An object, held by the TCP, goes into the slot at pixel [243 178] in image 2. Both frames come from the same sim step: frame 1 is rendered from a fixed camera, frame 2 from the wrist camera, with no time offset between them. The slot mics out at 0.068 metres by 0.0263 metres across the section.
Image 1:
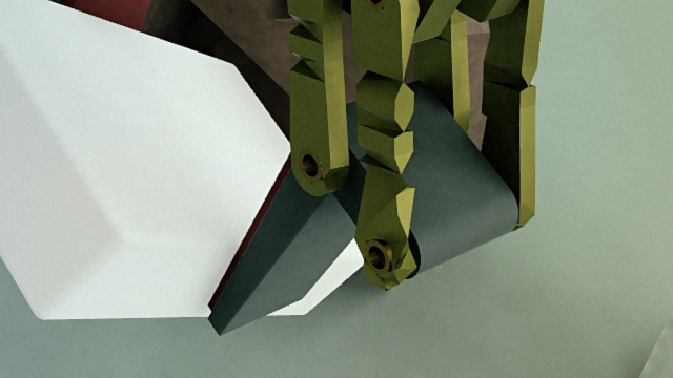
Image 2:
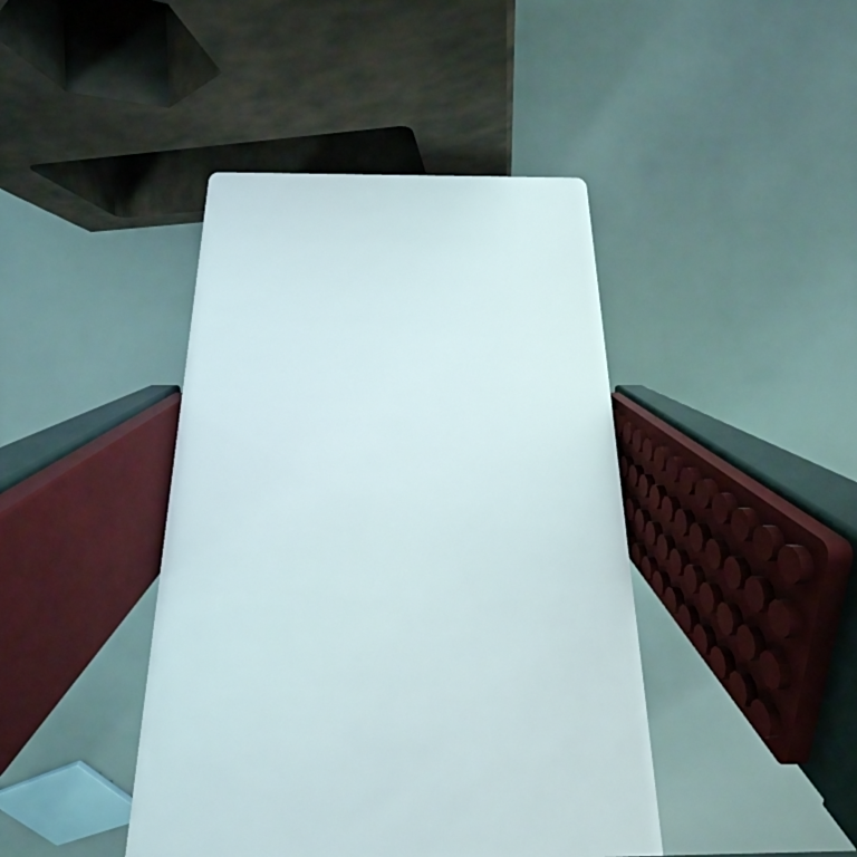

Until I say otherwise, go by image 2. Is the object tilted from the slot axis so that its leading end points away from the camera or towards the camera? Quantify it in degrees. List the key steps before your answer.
If it were straight, the object would be seen about 70° from end-on
It's seen about 52° from end-on
Its back end leans 70 - 52 = 18° towards the camera, so its leading end points away from the camera
Answer: away, 18°
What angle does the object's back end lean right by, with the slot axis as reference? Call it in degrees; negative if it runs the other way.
-4
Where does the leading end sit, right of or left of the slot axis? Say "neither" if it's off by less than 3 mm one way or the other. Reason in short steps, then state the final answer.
Leading end at (400, 215), slot at (243, 178)
Gap along the axis ≈ 7.0 mm
Pushed straight in, it lands at (398, 179)
Its miss has a component of 156.0 px right
Scale that way ≈ 5.33 px/mm
Offset = 156.0 / 5.33 = 29.3 mm
Answer: right
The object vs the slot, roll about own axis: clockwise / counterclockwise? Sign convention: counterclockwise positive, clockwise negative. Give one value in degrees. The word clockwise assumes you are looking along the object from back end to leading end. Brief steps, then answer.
Across its leading end, its midline runs from (227, 213) to (569, 217)
Matched to the slot, that would run from (237, 231) to (575, 198)
So it's rolled about 10° clockwise
Answer: -10
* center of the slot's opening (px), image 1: (228, 95)
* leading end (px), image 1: (268, 186)
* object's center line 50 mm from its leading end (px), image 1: (161, 167)
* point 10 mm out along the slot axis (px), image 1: (202, 98)
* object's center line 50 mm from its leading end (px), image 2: (399, 466)
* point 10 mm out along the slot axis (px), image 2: (245, 231)
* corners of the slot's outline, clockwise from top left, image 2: (23, 165), (411, 124), (431, 190), (119, 218)
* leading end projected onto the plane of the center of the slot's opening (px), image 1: (285, 182)
